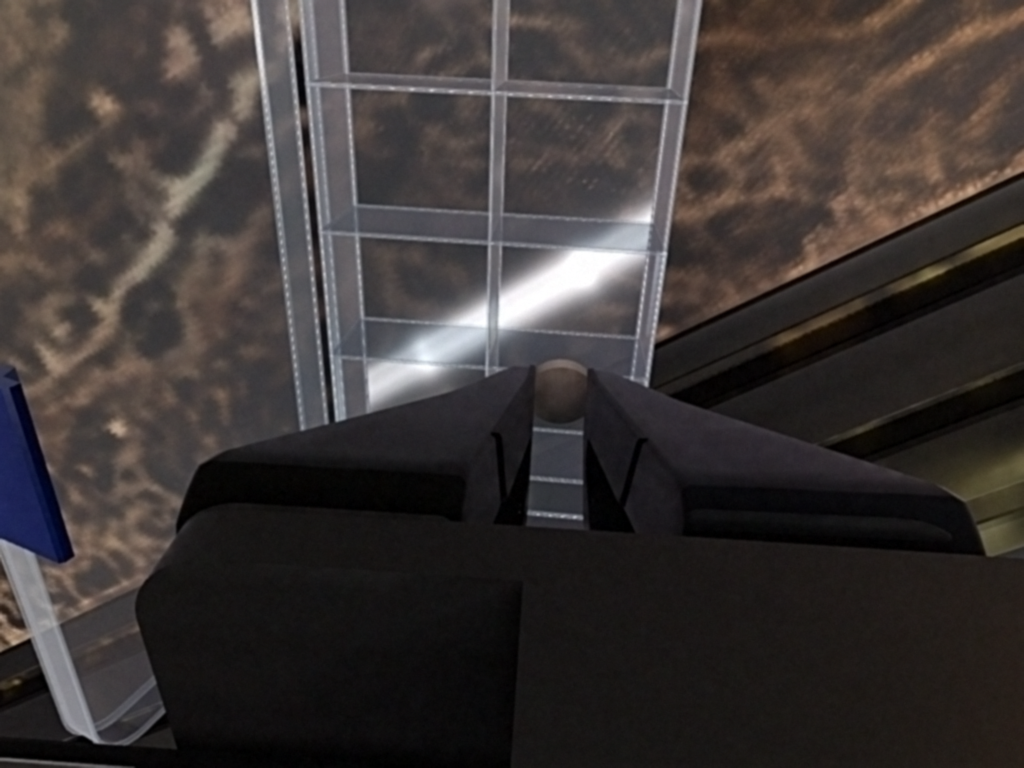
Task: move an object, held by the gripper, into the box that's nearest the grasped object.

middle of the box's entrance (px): [570, 313]
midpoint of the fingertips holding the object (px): [560, 399]
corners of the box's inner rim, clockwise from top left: [491, 244], [661, 255], [645, 377], [488, 365]
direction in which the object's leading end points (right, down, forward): [0.04, -0.57, 0.82]
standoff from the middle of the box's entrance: 11.2 mm
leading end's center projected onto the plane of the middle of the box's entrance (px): [562, 357]
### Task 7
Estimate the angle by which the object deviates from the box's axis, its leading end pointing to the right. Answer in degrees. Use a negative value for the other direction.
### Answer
-3.2
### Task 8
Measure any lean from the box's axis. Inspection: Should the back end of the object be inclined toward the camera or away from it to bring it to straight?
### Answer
The back end should be inclined 6.9° toward the camera.
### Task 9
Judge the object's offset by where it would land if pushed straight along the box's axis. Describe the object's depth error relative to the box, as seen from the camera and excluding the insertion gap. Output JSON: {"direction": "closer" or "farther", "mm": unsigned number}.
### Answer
{"direction": "farther", "mm": 9.0}
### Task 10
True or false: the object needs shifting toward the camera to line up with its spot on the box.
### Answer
True
